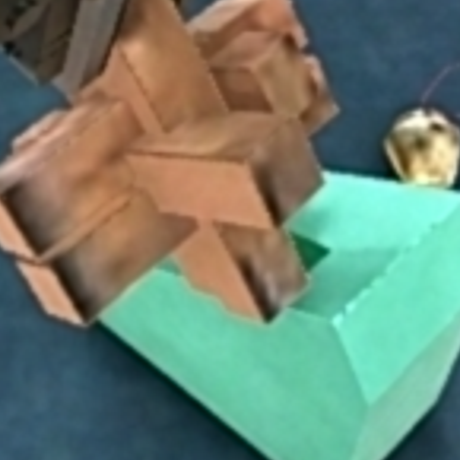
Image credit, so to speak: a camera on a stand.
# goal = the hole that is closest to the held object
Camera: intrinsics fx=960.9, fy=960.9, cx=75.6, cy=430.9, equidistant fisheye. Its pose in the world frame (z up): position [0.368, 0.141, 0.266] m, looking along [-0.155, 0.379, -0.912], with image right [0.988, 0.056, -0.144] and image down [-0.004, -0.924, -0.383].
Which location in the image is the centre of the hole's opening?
[269, 254]

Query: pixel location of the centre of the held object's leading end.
[249, 288]

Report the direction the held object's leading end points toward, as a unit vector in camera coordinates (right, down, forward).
[0.47, 0.69, 0.55]

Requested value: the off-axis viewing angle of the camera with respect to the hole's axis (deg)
61

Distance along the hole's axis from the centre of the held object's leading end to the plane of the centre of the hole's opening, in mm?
0 mm

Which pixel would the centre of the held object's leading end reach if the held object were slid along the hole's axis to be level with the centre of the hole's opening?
[250, 289]

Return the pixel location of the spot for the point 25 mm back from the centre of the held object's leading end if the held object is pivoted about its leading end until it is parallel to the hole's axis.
[200, 189]

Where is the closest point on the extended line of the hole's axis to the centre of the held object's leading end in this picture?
[269, 253]

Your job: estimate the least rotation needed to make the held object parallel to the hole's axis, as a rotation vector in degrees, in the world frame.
[-1, 0, 0]

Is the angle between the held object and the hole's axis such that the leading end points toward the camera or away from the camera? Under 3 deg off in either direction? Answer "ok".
ok

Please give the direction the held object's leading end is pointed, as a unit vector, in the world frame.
[0.38, -0.40, -0.84]

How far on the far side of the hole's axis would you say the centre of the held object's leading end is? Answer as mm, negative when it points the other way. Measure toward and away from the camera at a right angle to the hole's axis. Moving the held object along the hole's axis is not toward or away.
-10

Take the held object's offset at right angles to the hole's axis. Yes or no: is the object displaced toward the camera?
Yes

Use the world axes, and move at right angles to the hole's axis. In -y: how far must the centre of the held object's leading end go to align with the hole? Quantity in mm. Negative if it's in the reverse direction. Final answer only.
-11

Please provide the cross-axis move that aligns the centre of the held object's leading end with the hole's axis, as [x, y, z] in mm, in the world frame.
[4.6, 10.7, -3.3]

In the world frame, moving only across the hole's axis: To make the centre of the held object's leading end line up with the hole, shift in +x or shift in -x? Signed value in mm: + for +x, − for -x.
+5
